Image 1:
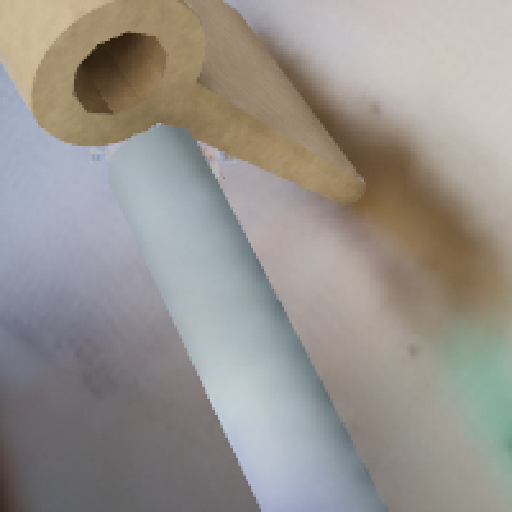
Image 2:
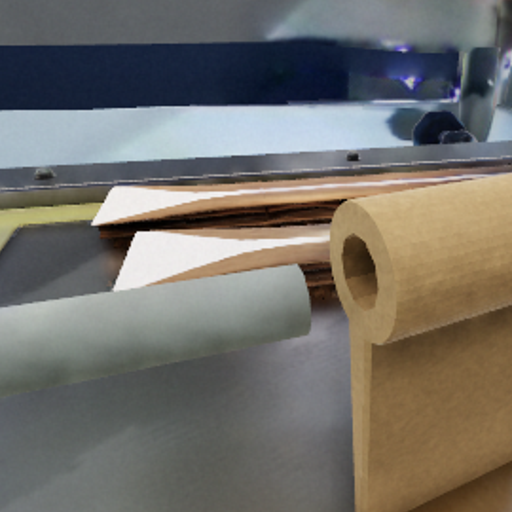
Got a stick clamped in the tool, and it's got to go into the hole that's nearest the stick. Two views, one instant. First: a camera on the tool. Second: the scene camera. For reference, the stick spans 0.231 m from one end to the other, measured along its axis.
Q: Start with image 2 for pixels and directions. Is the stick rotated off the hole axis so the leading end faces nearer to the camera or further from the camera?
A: Nearer

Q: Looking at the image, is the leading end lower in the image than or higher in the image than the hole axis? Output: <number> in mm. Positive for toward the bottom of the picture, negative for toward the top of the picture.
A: 2.4

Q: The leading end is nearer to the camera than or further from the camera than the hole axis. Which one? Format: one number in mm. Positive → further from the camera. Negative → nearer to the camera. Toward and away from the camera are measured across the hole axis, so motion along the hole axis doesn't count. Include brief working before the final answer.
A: Image 2: leading end at (300, 300), hole at (358, 272)
Image 1: leading end at (152, 160), hole at (120, 74)
Let g be the gap along the axis, d the offset away from image 2's camera, and s the offset downward in image 2
s ≈ 2.4 mm
In image 2 it looks 11.2 mm out along the axis: 0.91 g + 0.41 d - 0.01 s = 11.2
In image 1 it looks -2.6 mm across the axis (right is positive): -0.61 d + 0.79 s = -2.6
Solving: g = 9.0 mm, d = 7.4 mm
So: 7.4

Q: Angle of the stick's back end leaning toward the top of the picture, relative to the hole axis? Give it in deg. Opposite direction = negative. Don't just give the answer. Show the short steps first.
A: Leading end at (300, 300)
30 mm back along its center line: (115, 332)
If it were straight, that would be at (116, 345)
The difference has a component of 12.8 px toward the top of the picture
At about 6.58 px/mm, that's 12.8 / 6.58 = 1.9 mm
Its back end leans asin(1.9 / 30) = 4° that way, so its leading end points toward the bottom of the picture
So: 4
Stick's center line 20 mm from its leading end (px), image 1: (209, 275)
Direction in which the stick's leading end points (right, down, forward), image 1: [-0.39, -0.78, 0.49]
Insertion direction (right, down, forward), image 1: [-0.46, -0.73, 0.49]
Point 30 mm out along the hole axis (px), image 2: (176, 314)
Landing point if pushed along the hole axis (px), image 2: (345, 289)
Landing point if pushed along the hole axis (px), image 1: (124, 116)
